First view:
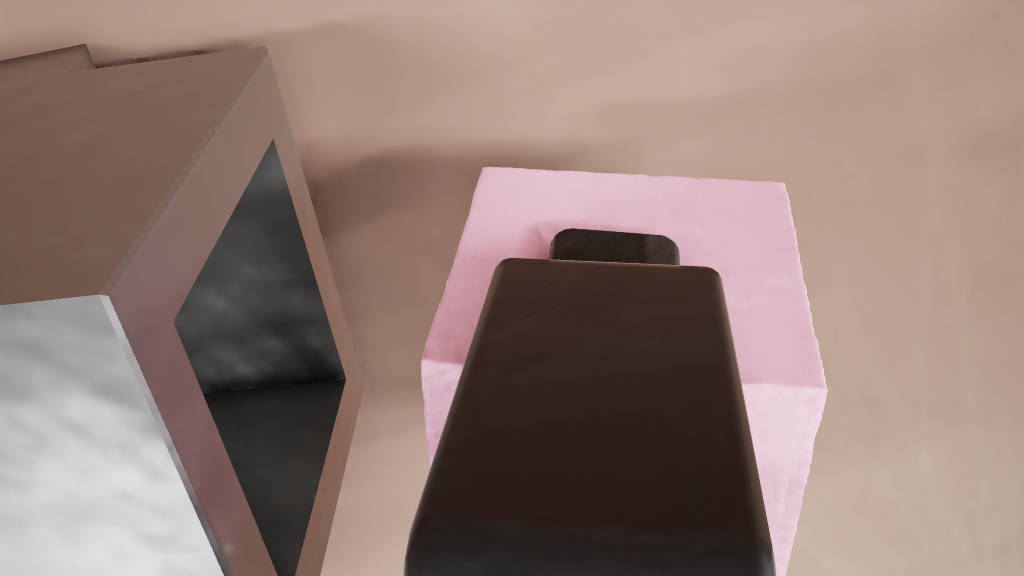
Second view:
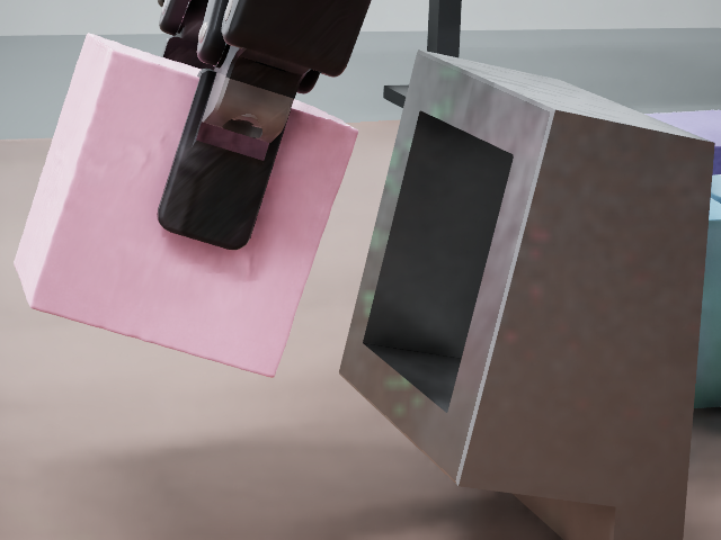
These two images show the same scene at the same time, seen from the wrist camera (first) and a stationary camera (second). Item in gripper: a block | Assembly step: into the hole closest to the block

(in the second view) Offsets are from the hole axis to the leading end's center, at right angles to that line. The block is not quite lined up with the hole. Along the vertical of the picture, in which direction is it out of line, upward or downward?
Downward
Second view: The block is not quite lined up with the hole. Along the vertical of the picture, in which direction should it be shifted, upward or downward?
Upward
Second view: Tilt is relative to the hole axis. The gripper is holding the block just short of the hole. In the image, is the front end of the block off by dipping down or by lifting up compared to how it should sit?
down
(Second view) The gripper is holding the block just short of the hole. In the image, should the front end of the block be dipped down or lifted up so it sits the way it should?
up
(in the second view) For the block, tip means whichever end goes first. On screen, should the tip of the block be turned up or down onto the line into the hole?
up
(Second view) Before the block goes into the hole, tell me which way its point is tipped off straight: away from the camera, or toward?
Toward
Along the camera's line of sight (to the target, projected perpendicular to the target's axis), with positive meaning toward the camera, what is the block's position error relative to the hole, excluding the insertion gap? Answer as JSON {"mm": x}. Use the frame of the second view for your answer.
{"mm": -11.8}
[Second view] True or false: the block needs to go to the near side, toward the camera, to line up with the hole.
True
